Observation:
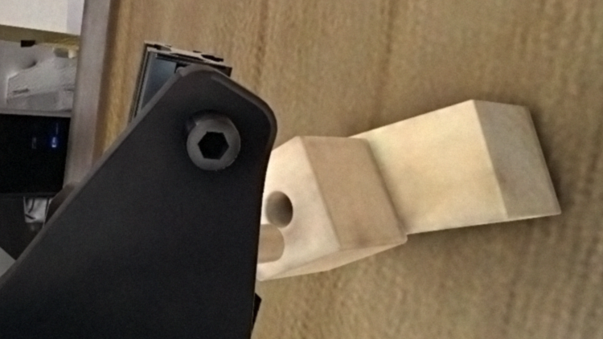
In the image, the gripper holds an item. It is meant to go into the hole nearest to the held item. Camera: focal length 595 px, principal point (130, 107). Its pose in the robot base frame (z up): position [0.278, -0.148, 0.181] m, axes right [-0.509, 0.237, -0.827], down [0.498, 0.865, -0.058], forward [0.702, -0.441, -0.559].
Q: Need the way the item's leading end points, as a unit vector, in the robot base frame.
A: [-0.01, -0.02, -1.00]
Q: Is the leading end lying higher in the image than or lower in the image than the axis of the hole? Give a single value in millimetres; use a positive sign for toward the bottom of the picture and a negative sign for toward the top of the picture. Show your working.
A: Leading end at (271, 242), hole at (277, 209)
Gap along the axis ≈ 7.0 mm
Pushed straight in, it lands at (290, 240)
Its miss has a component of 31.7 px toward the bottom of the picture
Scale that way ≈ 3.96 px/mm
Offset = 31.7 / 3.96 = 8.0 mm
Final answer: 8.0
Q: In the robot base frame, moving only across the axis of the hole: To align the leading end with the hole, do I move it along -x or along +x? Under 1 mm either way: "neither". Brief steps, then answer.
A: Move toward the bottom of the picture ≈ -8.0 mm, along [0.30, 0.95, 0.00]
Move to the far side ≈ 2.9 mm, along [0.95, -0.30, 0.00]
x: -8.0 × 0.3 + 2.9 × 0.95 = 0.4 mm
Final answer: neither
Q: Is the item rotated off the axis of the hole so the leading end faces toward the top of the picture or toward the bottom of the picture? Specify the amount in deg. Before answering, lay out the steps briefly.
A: Leading end at (271, 242)
10 mm back along its center line: (241, 246)
If it were straight, that would be at (242, 245)
The difference has a component of 0.9 px toward the bottom of the picture
At about 4.31 px/mm, that's 0.9 / 4.31 = 0.2 mm
Its tail end leans asin(0.2 / 10) = 1° that way, so its leading end points toward the top of the picture
Final answer: 1° up
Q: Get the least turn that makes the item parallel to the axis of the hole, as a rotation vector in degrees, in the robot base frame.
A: [1, -1, 0]
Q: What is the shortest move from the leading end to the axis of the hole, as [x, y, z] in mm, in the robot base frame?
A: [0.4, -8.5, 0.0]
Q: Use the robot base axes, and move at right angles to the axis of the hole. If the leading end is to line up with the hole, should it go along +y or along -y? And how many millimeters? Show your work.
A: Move toward the bottom of the picture ≈ -8.0 mm, along [0.30, 0.95, 0.00]
Move to the far side ≈ 2.9 mm, along [0.95, -0.30, 0.00]
y: -8.0 × 0.95 + 2.9 × -0.3 = -8.5 mm
Final answer: 8.5 mm -y
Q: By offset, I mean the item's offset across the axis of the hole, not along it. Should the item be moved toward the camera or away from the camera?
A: away from the camera
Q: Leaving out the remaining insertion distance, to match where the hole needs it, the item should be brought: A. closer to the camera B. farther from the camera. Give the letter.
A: B
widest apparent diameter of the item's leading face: 39 px
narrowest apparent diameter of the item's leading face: 27 px
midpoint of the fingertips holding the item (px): (115, 242)
